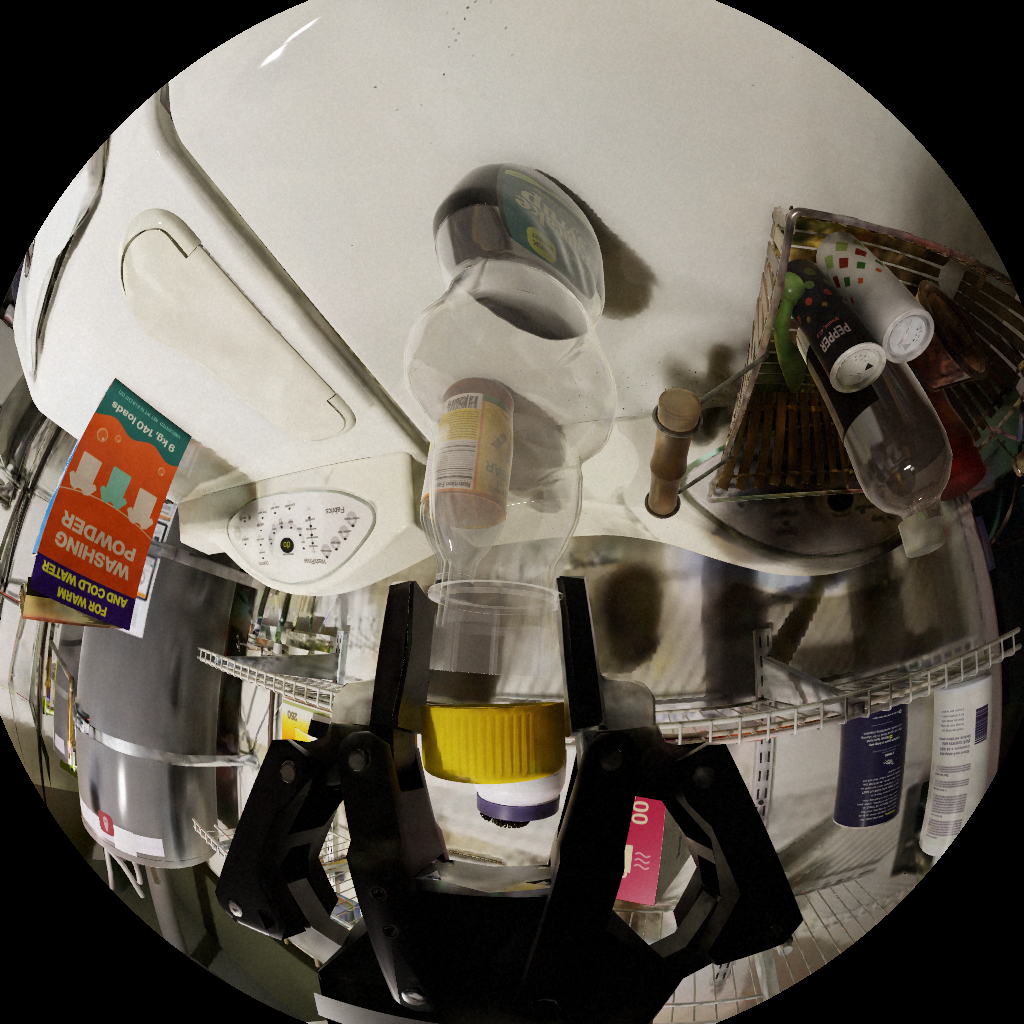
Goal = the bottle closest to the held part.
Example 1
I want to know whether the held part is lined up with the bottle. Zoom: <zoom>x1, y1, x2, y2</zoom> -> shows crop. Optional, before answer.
<zoom>360, 620, 610, 870</zoom>
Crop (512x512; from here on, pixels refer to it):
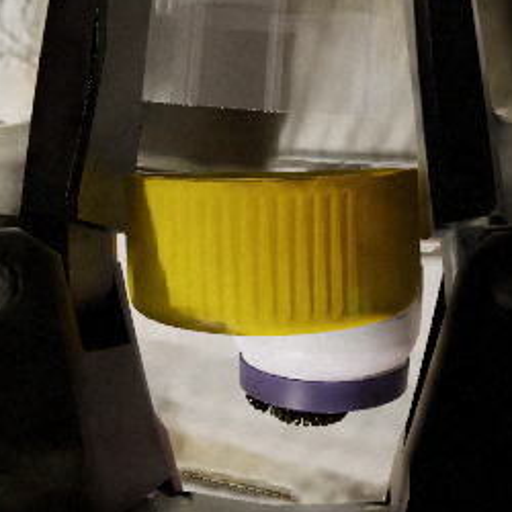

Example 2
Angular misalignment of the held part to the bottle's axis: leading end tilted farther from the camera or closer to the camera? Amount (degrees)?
3° farther

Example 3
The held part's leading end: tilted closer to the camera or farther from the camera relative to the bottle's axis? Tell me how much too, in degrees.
3° farther

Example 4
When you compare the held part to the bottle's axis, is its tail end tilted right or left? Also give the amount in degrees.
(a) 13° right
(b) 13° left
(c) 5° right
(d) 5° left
c

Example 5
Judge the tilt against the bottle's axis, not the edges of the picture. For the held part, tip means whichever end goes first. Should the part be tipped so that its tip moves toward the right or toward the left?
Its tip should move toward the right.
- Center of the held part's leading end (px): [270, 174]
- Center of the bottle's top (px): [270, 112]
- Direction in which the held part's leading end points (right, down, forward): [-0.04, -0.88, 0.46]
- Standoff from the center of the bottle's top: 7.7 mm
